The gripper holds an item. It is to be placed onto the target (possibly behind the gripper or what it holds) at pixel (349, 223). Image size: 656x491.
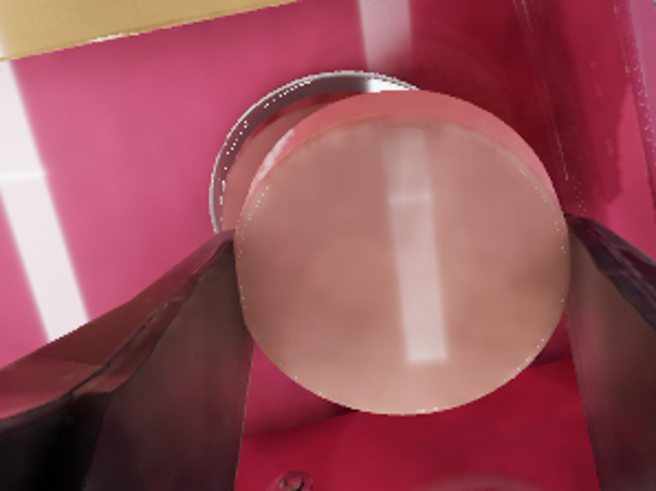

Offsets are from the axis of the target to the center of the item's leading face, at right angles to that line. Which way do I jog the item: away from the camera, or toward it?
away
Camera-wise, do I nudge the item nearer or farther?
farther
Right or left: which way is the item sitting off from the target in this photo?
right
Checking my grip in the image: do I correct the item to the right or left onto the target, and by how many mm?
Left, 10 mm
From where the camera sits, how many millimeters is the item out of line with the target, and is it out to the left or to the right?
10 mm, to the right
